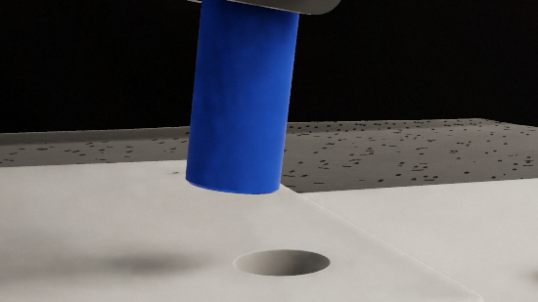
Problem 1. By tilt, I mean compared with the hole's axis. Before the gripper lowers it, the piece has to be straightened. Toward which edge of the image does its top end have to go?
Left

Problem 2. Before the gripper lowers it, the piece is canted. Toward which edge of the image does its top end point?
Right

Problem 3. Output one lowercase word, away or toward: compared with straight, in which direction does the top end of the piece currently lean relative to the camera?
away

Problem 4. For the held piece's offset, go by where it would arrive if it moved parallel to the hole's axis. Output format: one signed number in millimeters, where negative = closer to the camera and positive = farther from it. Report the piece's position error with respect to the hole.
-2.4

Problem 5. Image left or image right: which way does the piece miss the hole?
Image left

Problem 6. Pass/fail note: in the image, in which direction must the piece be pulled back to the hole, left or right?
Right
